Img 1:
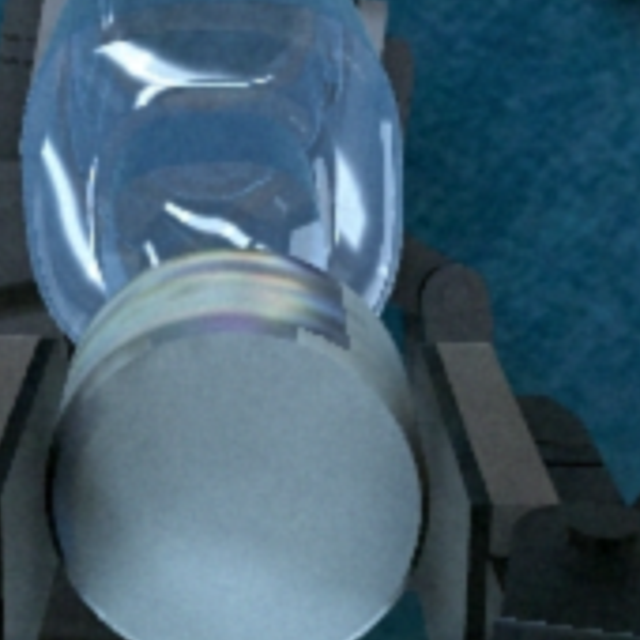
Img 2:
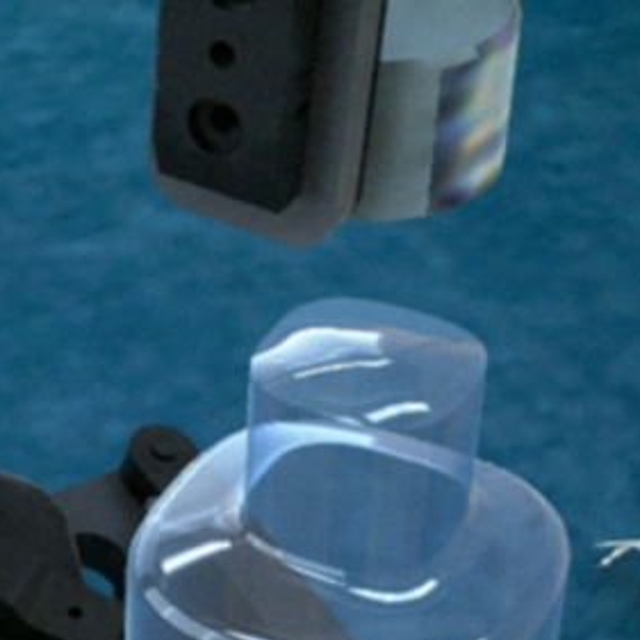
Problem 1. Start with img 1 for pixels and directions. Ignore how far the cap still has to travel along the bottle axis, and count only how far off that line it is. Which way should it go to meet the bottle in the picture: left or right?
Left
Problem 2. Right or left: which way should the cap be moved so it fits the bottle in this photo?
left
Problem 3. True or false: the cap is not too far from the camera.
False
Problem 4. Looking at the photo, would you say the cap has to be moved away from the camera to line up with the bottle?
No
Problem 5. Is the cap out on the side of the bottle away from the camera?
Yes
